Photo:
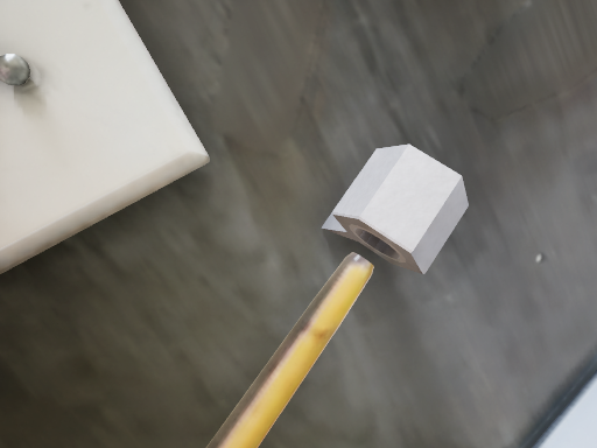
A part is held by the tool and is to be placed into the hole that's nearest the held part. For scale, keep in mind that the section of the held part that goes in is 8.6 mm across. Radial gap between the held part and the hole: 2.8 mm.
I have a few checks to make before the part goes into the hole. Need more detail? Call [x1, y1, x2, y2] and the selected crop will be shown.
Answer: [210, 180, 450, 420]
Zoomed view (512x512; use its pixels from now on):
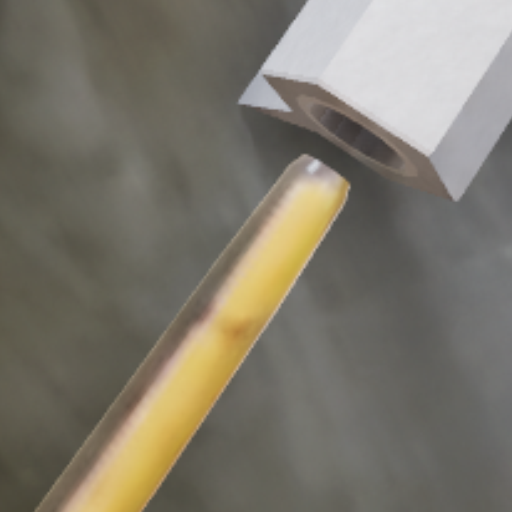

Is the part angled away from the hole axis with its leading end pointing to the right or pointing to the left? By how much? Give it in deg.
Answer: right, 1°

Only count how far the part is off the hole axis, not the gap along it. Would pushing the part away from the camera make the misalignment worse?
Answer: No

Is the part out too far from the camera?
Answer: No

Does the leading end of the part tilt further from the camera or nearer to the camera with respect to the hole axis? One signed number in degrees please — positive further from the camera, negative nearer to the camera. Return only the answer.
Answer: -2

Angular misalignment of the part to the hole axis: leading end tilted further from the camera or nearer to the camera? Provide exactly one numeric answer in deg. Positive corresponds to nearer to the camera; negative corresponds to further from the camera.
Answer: 2

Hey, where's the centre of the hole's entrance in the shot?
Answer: (355, 136)

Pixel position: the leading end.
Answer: (326, 169)

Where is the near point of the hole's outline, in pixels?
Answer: (362, 125)

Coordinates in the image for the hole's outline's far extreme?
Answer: (349, 145)

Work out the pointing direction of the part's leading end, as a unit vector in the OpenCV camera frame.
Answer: [0.58, -0.81, 0.10]

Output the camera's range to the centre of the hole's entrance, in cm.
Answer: 10.3 cm

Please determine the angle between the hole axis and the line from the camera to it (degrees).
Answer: 78°

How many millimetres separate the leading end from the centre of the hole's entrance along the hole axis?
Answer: 6.5 mm

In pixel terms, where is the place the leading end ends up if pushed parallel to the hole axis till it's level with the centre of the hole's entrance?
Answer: (357, 124)
